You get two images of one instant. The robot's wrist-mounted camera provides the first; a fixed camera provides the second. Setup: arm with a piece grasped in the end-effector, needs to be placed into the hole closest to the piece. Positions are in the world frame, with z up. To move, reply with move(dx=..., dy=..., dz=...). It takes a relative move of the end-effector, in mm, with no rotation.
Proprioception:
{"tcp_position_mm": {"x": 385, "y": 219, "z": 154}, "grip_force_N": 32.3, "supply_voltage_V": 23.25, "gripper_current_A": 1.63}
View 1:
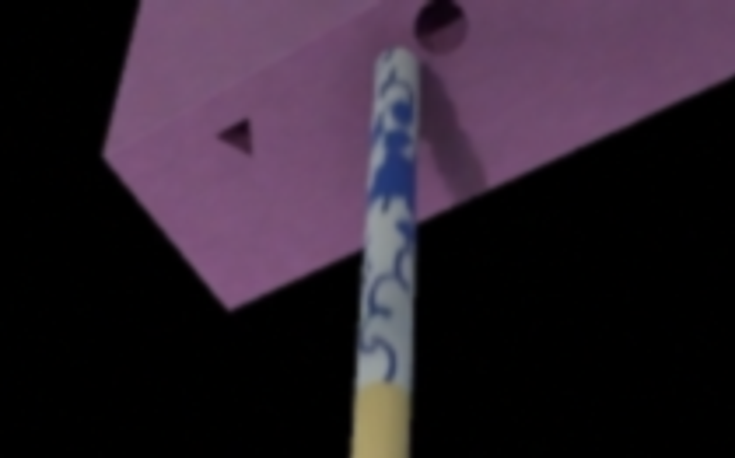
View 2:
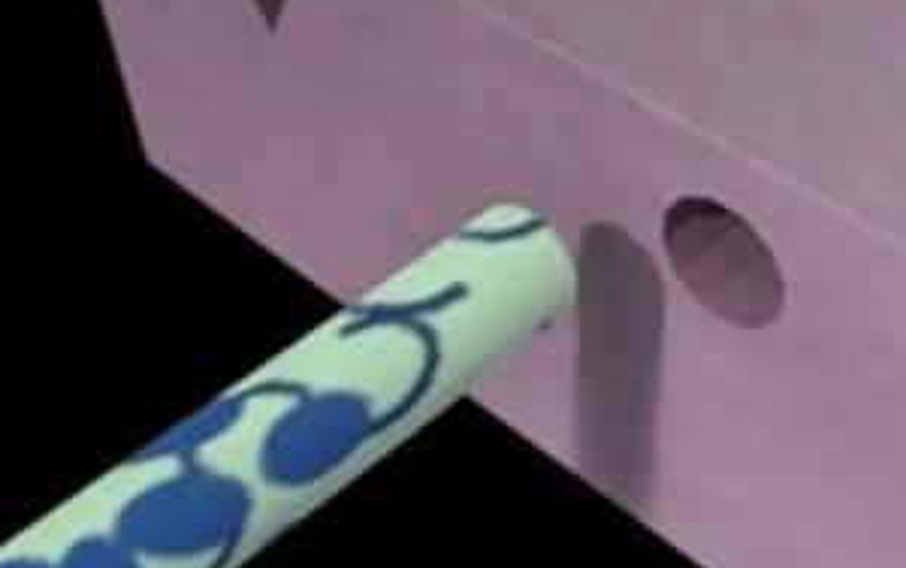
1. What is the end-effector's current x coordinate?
385
